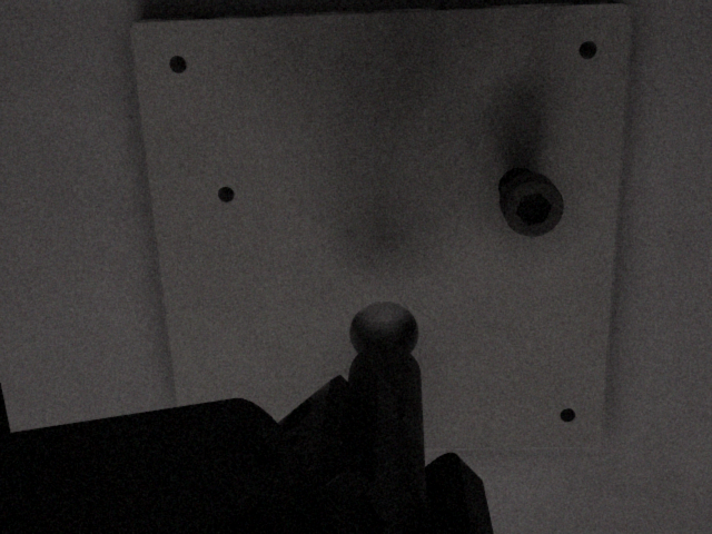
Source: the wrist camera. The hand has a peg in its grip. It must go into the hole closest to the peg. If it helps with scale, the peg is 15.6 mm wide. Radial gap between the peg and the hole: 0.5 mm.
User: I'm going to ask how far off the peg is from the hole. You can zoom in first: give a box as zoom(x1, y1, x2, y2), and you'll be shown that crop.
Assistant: zoom(290, 220, 490, 420)
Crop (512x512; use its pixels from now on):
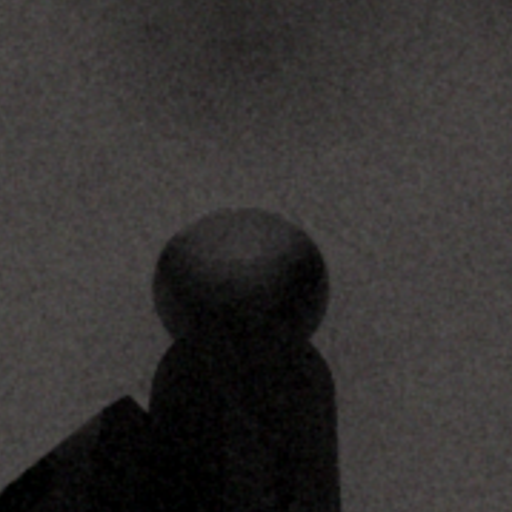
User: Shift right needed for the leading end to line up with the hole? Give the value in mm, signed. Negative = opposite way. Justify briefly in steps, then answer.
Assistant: Leading end at (243, 396), hole at (240, 288)
Gap along the axis ≈ 25.6 mm
Pushed straight in, it lands at (244, 273)
Its miss has a component of 3.3 px right
Scale that way ≈ 10.45 px/mm
Offset = 3.3 / 10.45 = 0.3 mm
Answer: -0.3
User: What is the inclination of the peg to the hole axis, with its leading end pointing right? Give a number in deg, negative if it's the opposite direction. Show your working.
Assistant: Leading end at (243, 396)
10 mm back along its center line: (240, 455)
If it were straight, that would be at (242, 454)
The difference has a component of 1.9 px left
At about 12.54 px/mm, that's 1.9 / 12.54 = 0.2 mm
Its rear end leans asin(0.2 / 10) = 1° that way, so its leading end points right
Answer: 1
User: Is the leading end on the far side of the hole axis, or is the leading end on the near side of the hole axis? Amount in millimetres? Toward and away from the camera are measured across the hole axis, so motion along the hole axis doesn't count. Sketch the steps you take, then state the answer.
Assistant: Leading end at (243, 396), hole at (240, 288)
Gap along the axis ≈ 25.6 mm
Pushed straight in, it lands at (244, 273)
Its miss has a component of 15.2 px to the near side
Scale that way ≈ 9.51 px/mm
Offset = 15.2 / 9.51 = 1.6 mm
Answer: 1.6 mm to the near side
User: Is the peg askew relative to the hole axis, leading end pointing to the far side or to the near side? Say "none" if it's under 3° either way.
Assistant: none
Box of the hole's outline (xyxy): [153, 208, 328, 367]
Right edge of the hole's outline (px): (329, 290)
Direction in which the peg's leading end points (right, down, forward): [0.05, -0.35, 0.93]
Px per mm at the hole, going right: 10.4
